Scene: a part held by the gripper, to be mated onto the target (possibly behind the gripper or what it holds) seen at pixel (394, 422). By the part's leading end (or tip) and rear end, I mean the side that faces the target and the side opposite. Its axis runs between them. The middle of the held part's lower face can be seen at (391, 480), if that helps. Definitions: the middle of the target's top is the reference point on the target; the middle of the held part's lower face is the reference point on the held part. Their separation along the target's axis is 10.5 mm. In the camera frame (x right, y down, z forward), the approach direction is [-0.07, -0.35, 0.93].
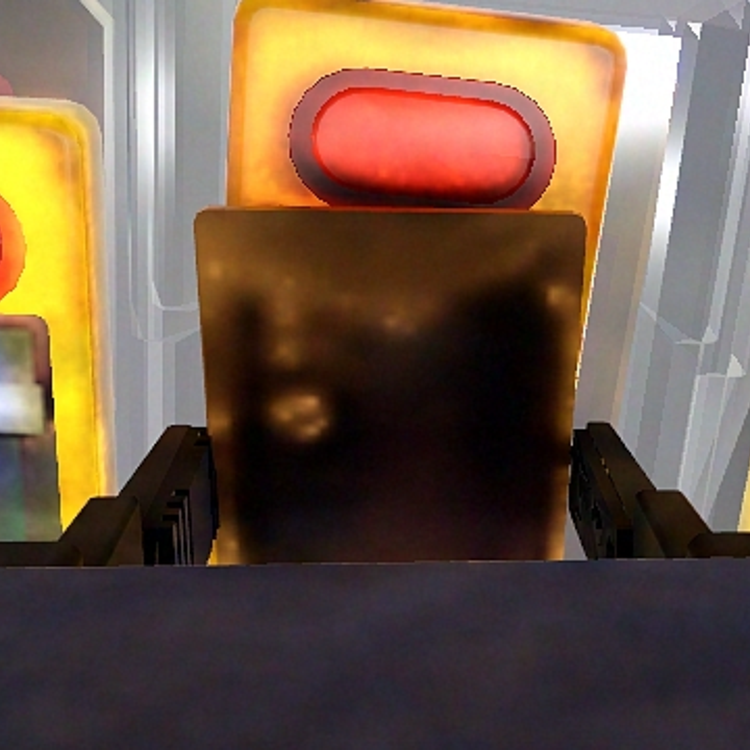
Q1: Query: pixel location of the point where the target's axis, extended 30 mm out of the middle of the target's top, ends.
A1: (396, 507)
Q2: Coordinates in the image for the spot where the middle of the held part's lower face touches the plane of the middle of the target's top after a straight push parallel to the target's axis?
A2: (391, 452)
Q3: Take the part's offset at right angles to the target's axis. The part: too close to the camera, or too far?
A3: Too far
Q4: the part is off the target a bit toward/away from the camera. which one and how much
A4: away, 5.2 mm
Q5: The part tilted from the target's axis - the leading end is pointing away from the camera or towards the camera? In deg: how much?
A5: Towards, 3°
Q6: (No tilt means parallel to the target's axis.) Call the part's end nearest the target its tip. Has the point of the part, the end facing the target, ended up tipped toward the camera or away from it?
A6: Toward the camera
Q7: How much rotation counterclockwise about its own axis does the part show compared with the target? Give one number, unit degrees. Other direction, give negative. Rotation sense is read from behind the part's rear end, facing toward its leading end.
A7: 5
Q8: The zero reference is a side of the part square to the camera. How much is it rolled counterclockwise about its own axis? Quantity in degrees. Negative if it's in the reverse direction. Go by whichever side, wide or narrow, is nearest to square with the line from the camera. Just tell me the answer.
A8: 0
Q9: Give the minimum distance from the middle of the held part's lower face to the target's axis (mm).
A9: 5.3 mm
